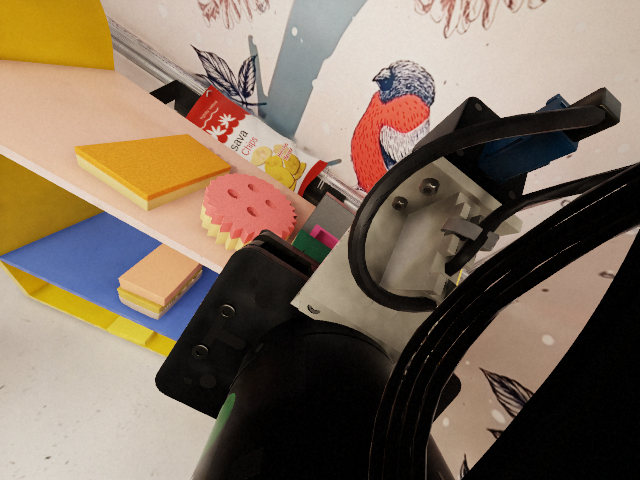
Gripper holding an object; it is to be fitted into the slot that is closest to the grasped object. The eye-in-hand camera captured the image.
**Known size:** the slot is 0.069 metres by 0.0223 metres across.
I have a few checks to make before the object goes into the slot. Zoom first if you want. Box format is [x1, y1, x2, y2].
[250, 170, 380, 300]
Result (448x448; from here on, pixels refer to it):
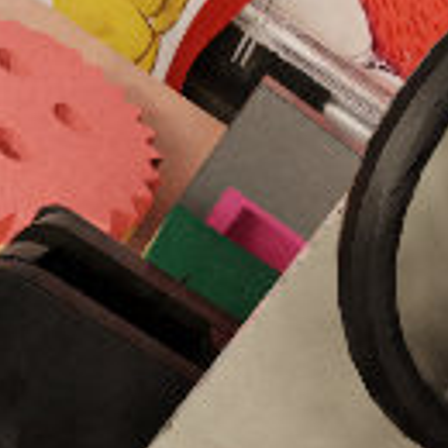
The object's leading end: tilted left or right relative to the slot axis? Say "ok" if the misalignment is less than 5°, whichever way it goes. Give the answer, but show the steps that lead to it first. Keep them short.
Leading end at (240, 277)
30 mm back along its center line: (235, 312)
If it were straight, that would be at (230, 311)
The difference has a component of 4.3 px right
At about 3.17 px/mm, that's 4.3 / 3.17 = 1.4 mm
Its rear end leans asin(1.4 / 30) = 3° that way, so its leading end points left
Answer: ok
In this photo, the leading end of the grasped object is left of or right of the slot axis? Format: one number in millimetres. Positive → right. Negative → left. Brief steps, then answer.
Leading end at (240, 277), slot at (304, 285)
Gap along the axis ≈ 1.6 mm
Pushed straight in, it lands at (240, 276)
Its miss has a component of 64.5 px left
Scale that way ≈ 2.79 px/mm
Offset = 64.5 / 2.79 = 23.1 mm
Answer: -23.1
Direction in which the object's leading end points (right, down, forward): [0.05, -0.31, 0.95]
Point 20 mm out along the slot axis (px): (304, 307)
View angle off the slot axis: 21°
